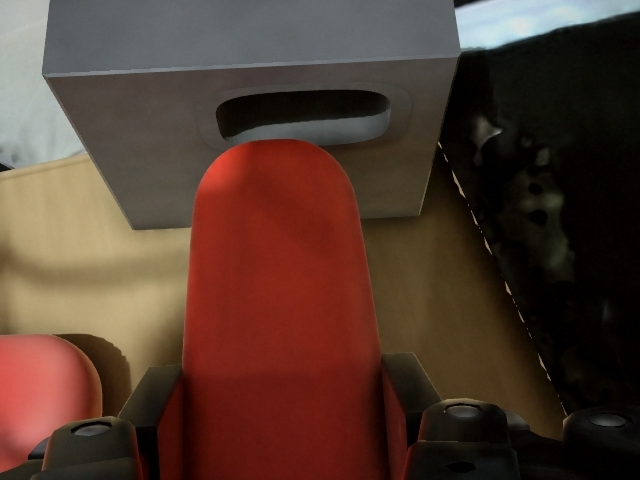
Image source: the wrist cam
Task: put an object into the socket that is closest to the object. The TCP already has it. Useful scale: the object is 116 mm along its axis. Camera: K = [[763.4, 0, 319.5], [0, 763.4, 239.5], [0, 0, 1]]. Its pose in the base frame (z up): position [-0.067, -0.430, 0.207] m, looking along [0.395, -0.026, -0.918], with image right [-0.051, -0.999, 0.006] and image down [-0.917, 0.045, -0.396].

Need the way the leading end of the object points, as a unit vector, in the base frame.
[1.00, 0.01, 0.09]
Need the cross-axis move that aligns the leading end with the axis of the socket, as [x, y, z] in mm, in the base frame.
[0.0, -7.0, -0.3]
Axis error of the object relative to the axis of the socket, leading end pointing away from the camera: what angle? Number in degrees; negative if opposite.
-5
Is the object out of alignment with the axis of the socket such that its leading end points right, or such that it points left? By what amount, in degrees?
0 degrees
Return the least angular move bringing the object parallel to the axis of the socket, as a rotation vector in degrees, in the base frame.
[0, 5, 0]
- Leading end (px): [273, 148]
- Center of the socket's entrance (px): [304, 120]
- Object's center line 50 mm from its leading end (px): [283, 380]
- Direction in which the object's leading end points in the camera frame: [-0.06, -0.95, 0.31]
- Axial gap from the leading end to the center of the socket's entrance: 7.0 mm
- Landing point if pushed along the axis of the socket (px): [272, 121]
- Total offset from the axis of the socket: 7.0 mm
